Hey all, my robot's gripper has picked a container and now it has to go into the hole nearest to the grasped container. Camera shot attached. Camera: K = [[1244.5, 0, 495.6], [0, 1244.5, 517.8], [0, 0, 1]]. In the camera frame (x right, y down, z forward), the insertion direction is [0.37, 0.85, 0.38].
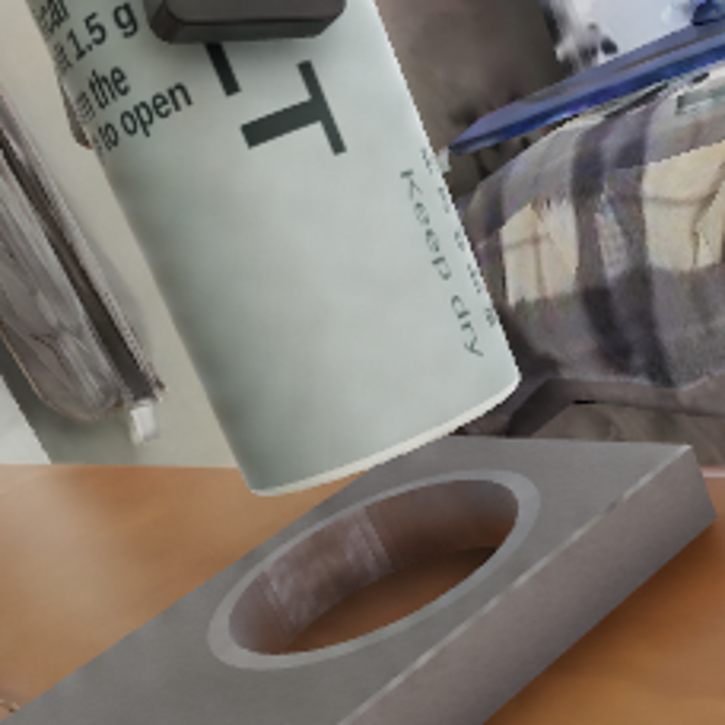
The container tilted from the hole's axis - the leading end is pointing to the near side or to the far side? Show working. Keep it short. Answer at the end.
If it were straight, the container would be seen about 73° from end-on
It's seen about 82° from end-on
Its top leans 82 - 73 = 9° to the far side, so its leading end points to the near side
Answer: near side
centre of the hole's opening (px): (372,560)
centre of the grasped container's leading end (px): (386,437)
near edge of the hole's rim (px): (396,621)
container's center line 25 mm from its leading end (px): (314,269)
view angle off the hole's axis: 68°
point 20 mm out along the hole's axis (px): (312,438)
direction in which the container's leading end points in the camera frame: [0.37, 0.90, 0.23]
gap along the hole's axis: 15.1 mm
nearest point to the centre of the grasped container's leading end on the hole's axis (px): (327,469)
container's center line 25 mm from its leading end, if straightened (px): (310,273)
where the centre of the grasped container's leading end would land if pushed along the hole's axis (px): (429,528)
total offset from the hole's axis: 9.5 mm
